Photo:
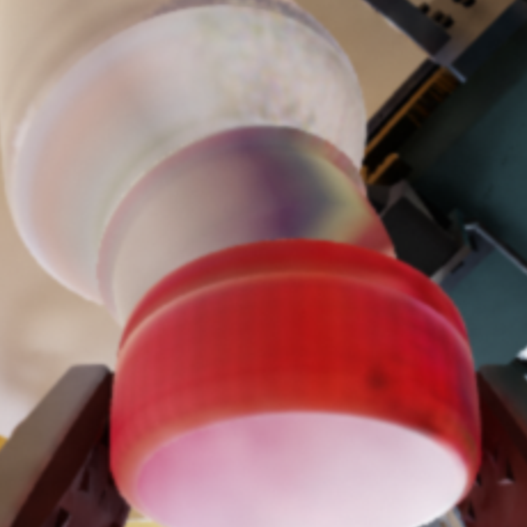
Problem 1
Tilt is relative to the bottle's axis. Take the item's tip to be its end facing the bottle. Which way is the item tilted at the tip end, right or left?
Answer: Right

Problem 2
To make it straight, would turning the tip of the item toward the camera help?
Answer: Yes

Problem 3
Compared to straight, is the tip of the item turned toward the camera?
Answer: No
